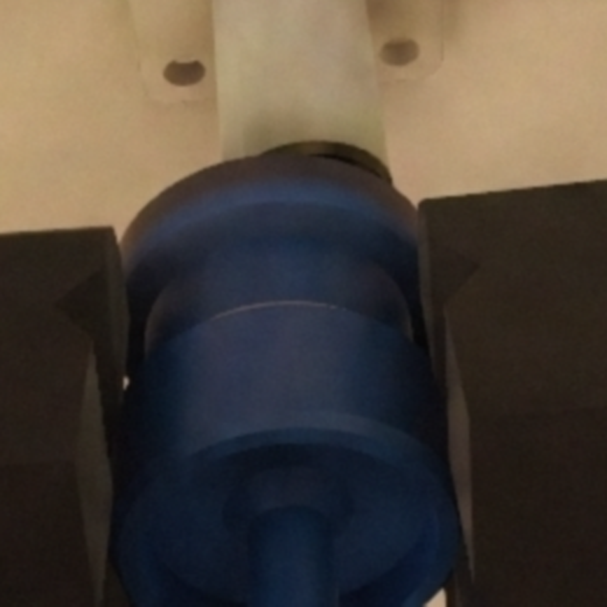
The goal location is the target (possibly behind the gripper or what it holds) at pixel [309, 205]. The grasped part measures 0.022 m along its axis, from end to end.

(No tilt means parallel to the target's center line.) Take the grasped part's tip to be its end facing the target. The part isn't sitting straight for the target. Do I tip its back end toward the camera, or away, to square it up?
Away
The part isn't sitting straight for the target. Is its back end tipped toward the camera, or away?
Toward
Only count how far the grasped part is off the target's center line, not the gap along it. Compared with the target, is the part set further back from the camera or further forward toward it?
Further forward
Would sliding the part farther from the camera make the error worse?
No
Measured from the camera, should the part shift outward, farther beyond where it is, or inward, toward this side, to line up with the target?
Outward
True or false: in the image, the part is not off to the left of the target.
False
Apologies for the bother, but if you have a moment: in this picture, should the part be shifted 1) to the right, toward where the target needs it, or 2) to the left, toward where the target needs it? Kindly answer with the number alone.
1
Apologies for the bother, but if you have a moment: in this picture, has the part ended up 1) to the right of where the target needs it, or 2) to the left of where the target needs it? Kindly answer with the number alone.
2
